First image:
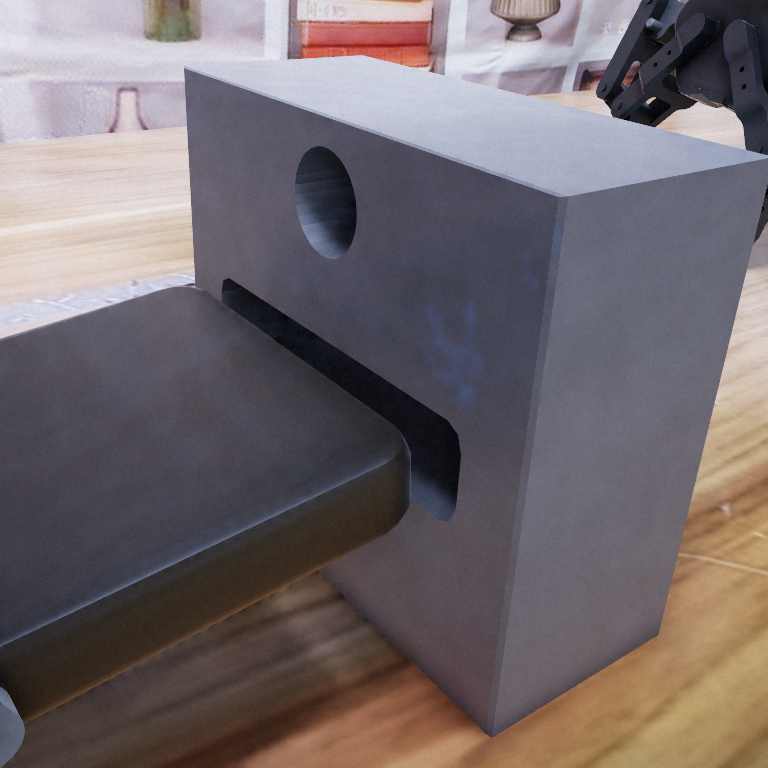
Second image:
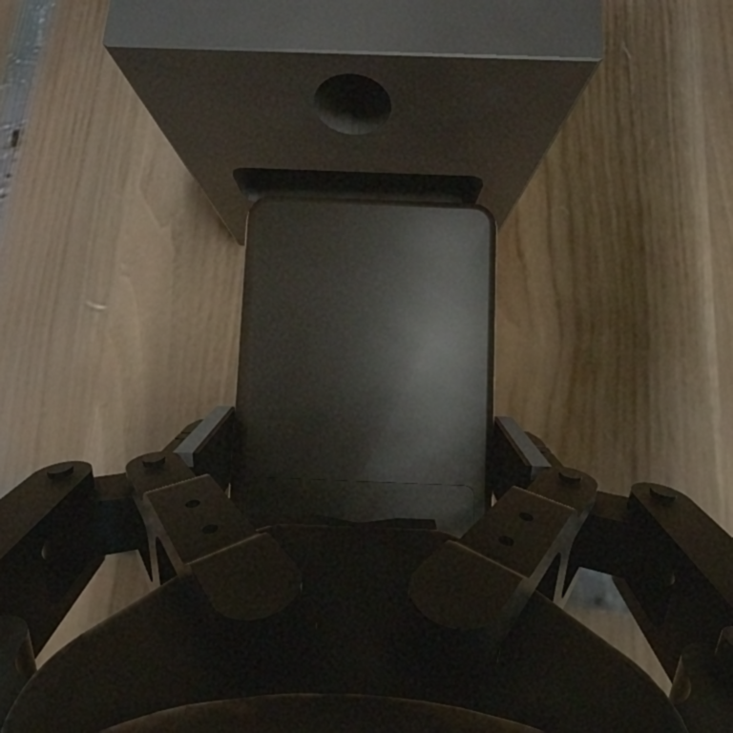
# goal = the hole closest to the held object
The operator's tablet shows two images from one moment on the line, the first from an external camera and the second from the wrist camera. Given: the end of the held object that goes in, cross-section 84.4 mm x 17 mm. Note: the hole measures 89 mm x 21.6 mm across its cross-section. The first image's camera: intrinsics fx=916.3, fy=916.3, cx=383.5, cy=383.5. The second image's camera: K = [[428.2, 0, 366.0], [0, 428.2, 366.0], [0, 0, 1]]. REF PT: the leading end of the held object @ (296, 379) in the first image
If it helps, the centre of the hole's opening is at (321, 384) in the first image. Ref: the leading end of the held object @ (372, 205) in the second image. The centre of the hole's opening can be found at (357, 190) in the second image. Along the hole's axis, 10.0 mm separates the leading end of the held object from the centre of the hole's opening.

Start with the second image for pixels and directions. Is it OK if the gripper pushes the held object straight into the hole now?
Not yet. Tilt the held object's tail end 6° to the near side, pivoting on its leading end. Move the held object 5.7 mm left and 6.8 mm to the far side. Then push it straight in.
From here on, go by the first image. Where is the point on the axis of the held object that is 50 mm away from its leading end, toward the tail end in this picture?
(50, 476)
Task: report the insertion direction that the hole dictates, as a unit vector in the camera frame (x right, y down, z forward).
[0.80, -0.24, 0.55]
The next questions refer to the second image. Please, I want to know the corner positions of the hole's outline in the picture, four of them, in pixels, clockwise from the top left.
(228, 167), (486, 176), (472, 210), (246, 201)
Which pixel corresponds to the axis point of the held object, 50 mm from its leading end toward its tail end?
(366, 348)
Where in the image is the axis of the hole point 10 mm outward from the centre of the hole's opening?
(356, 215)
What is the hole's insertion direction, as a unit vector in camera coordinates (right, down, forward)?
[0.05, -0.98, 0.18]
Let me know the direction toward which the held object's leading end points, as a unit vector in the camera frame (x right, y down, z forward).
[0.04, -1.00, 0.08]
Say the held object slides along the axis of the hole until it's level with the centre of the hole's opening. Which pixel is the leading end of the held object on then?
(374, 180)
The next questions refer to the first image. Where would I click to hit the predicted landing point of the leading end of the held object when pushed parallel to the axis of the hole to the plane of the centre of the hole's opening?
(338, 368)
